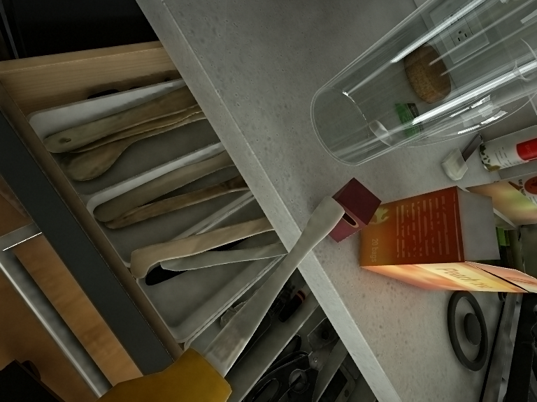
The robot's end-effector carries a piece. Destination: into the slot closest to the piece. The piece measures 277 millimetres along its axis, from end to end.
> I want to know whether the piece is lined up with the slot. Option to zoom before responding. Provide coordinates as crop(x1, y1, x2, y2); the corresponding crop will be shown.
crop(280, 140, 400, 260)
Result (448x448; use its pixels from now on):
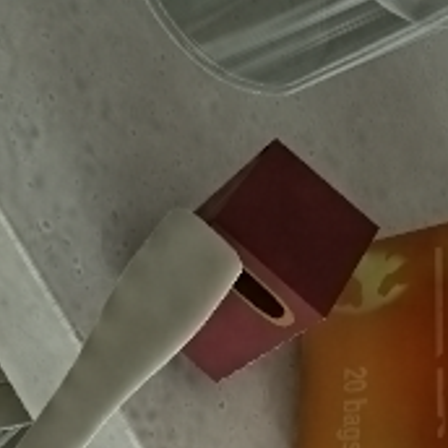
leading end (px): (209, 235)
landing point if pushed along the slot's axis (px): (220, 221)
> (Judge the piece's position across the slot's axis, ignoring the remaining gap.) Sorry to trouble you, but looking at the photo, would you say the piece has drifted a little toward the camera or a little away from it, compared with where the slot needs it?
toward
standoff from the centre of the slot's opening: 5.8 mm
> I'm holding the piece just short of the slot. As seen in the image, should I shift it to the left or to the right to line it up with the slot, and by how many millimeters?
To the right, 14.0 mm
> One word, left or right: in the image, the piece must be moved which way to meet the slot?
right
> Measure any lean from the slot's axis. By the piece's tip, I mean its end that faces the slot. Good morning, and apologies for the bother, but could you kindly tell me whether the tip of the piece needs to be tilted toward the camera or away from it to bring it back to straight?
Toward
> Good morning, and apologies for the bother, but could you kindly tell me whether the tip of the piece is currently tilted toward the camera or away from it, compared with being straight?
Away
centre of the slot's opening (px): (245, 284)
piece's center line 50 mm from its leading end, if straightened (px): (104, 373)
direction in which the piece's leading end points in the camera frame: [0.56, -0.53, 0.64]
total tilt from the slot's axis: 6°
